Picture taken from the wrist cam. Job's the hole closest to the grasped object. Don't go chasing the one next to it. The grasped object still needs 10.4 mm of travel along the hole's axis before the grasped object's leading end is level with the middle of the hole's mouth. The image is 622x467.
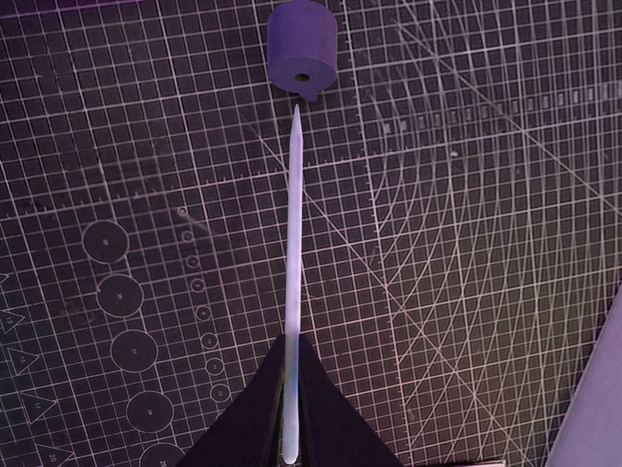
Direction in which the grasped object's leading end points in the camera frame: [0.01, -0.99, 0.15]
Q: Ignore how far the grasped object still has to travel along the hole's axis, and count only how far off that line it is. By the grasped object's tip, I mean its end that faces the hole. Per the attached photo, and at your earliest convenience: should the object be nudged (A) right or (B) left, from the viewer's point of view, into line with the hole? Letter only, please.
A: A
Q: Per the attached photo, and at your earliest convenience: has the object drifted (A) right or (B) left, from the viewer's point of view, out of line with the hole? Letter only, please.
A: B
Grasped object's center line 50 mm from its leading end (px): (295, 204)
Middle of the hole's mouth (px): (302, 77)
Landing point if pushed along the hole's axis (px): (297, 81)
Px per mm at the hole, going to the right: 2.1
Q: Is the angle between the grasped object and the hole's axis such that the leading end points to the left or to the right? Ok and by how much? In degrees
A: Right, 1°
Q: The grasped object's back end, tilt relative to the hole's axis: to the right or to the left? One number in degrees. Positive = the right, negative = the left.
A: -1
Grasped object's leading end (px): (297, 104)
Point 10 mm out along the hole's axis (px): (302, 100)
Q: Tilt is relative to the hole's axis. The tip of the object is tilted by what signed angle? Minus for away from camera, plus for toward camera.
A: -14°
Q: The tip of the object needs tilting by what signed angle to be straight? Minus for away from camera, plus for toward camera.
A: +14°
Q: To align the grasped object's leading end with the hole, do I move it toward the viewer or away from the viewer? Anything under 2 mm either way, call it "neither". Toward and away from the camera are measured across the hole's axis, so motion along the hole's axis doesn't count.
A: Toward
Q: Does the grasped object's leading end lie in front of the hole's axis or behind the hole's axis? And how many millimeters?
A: Behind, 4.1 mm
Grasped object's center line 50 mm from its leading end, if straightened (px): (296, 207)
